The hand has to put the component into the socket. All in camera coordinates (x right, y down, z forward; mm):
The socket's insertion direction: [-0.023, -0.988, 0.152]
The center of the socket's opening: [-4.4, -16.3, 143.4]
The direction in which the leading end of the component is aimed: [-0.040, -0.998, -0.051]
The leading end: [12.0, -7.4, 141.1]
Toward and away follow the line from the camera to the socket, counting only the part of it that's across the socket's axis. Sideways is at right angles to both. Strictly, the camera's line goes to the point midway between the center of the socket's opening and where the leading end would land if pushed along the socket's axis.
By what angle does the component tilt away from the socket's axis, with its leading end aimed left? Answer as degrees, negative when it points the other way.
1
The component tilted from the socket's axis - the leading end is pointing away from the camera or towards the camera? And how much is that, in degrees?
Towards, 12°
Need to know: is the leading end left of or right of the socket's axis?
Right
